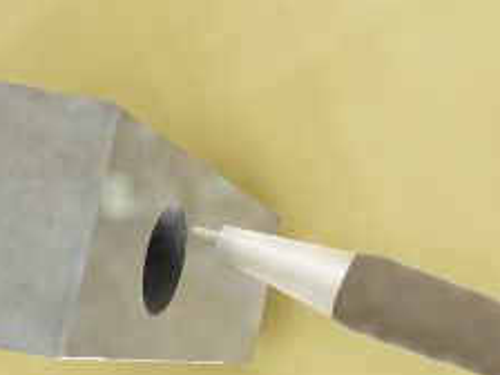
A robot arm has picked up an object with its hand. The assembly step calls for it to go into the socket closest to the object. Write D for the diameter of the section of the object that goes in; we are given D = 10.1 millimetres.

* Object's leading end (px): [194, 231]
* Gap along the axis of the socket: 2.3 mm
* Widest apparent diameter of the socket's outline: 115 px
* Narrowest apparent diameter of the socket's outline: 39 px
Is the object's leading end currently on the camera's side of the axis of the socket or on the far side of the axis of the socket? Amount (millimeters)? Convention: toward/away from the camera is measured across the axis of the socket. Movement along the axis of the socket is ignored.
Far side, 0.7 mm
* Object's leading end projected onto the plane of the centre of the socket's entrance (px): [174, 227]
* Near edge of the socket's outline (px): [145, 256]
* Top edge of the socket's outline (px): [176, 202]
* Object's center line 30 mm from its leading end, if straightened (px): [447, 275]
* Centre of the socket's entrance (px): [165, 259]
